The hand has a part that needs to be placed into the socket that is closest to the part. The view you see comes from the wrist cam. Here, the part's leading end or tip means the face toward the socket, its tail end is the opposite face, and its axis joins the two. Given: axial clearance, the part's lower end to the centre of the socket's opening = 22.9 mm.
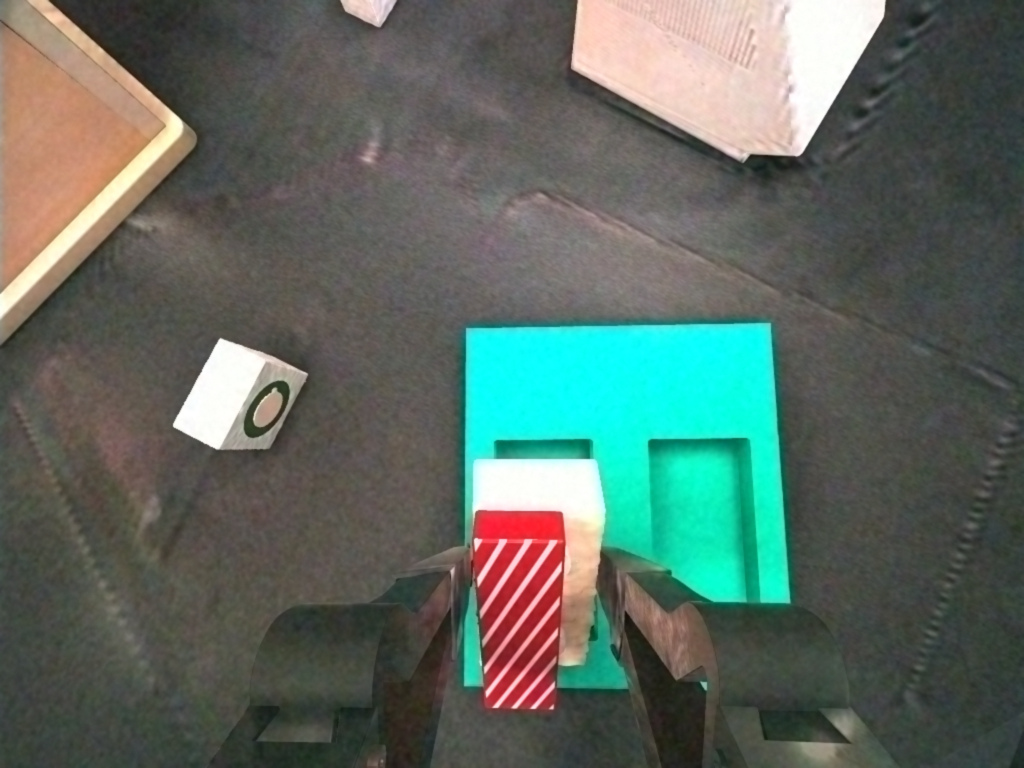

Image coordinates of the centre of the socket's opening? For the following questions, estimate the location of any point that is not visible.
(544, 537)
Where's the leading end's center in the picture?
(533, 540)
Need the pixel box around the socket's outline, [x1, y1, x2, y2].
[493, 439, 598, 641]
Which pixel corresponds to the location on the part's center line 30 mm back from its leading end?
(534, 626)
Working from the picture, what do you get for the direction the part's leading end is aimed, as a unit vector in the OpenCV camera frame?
[0.03, -0.51, 0.86]
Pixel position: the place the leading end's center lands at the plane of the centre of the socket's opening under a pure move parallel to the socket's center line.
(533, 528)
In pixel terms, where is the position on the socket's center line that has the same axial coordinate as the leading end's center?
(545, 551)
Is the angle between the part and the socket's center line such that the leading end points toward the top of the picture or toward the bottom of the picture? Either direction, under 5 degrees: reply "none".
Up
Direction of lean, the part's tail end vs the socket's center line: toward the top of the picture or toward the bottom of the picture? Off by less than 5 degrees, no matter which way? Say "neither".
Down
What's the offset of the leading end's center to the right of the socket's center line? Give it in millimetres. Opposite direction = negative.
-4
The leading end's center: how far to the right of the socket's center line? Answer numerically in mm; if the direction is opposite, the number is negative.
-4
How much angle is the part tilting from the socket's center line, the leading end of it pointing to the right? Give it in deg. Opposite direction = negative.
-1
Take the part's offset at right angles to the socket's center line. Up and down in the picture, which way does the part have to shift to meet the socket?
Down
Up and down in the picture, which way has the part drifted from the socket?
Up
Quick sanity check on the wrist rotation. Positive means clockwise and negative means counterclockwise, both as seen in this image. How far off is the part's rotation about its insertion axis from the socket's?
2°
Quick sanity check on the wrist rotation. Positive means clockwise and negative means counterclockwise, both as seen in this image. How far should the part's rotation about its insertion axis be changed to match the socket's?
-2°
